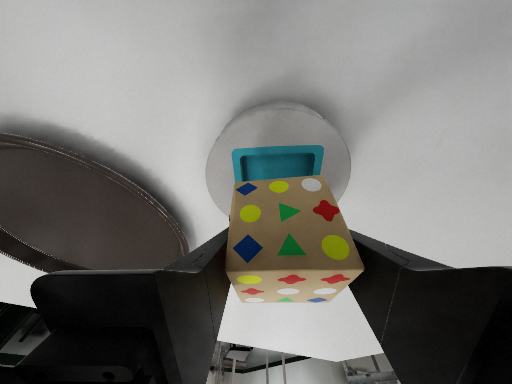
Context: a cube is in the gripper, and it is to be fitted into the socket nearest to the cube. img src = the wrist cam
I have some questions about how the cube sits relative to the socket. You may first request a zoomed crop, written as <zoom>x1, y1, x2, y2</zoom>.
<zoom>180, 140, 390, 350</zoom>
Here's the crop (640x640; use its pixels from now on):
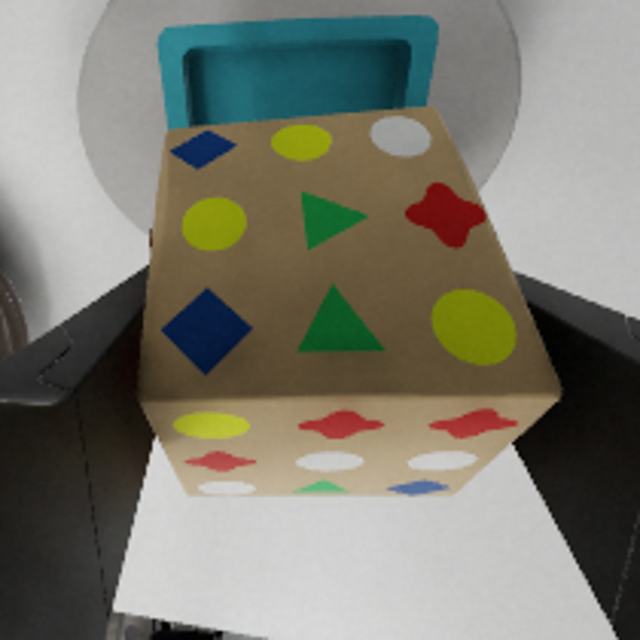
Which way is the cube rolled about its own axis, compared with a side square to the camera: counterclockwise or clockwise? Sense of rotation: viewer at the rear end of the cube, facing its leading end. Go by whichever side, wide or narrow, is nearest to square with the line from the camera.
Clockwise
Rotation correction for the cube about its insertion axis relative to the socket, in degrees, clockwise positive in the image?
+3
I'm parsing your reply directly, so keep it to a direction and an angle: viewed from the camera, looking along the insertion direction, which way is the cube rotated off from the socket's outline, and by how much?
counterclockwise 3°
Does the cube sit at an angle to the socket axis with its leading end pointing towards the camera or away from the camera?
Towards
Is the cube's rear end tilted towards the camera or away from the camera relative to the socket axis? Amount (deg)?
8° away
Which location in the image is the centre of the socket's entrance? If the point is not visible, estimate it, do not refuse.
x=293, y=139
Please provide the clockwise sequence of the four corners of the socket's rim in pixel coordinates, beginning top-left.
x=176, y=48, x=415, y=34, x=388, y=211, x=201, y=219
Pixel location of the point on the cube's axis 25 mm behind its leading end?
x=311, y=292
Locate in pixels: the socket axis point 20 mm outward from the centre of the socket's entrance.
x=300, y=184
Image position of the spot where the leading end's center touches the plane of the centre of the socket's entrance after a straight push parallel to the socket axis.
x=293, y=141
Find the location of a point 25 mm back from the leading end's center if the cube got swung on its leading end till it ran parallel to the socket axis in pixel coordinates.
x=311, y=281
